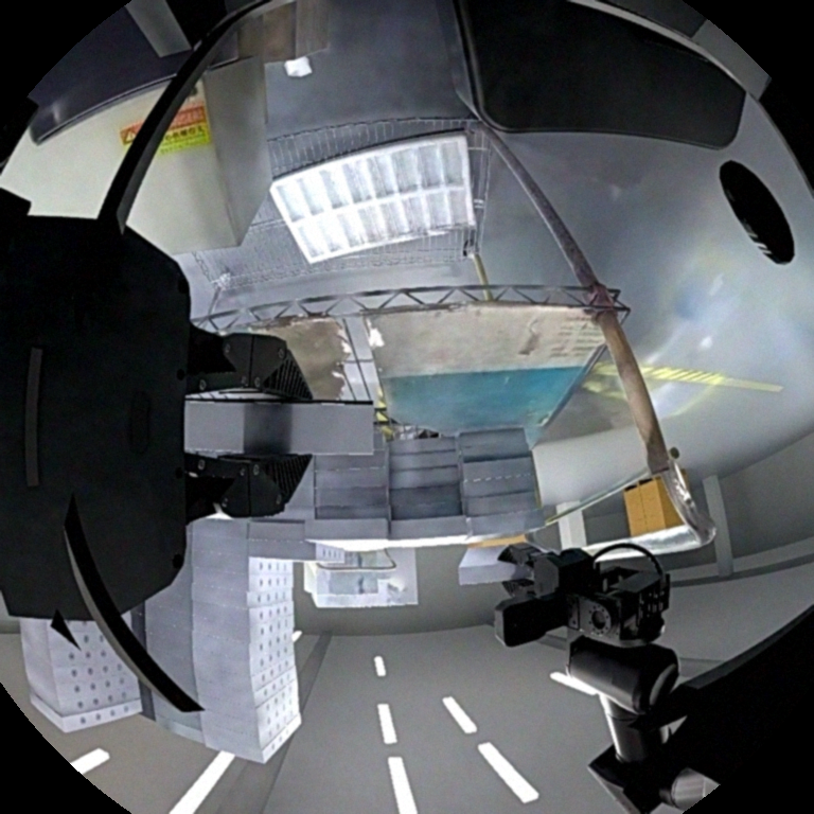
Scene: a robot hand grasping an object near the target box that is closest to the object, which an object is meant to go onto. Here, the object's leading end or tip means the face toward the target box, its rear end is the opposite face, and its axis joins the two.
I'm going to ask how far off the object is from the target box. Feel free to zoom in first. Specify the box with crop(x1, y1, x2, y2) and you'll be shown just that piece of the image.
crop(430, 460, 590, 620)
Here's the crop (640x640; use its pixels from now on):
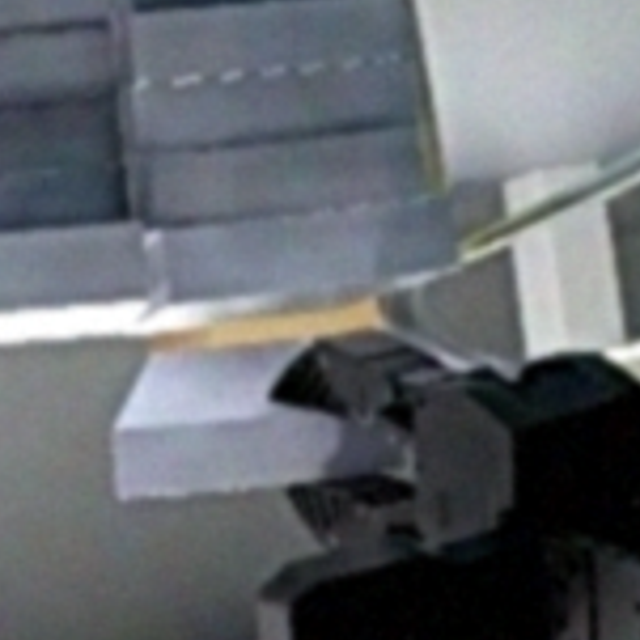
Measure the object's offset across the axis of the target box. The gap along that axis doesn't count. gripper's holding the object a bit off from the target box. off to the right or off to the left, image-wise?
to the left
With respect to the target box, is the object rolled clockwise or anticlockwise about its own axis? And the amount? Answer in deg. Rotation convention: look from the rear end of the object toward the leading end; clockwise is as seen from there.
12° anticlockwise
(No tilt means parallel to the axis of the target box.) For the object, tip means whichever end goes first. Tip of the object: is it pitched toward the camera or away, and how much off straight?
Toward, 11°
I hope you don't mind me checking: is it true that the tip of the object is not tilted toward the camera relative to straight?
No
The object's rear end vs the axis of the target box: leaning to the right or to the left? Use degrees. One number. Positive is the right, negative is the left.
-1
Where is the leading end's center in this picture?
(258, 373)
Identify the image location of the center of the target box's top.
(270, 309)
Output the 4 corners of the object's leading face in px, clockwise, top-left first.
(152, 352), (365, 328), (402, 399), (112, 429)
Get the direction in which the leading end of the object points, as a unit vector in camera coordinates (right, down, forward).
[-0.08, -0.96, 0.27]
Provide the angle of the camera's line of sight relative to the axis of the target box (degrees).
87
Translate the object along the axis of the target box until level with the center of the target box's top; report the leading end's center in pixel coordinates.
(252, 314)
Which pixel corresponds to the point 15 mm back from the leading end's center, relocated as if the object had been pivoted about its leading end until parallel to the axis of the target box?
(261, 405)
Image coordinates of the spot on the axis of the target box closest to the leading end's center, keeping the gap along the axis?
(276, 370)
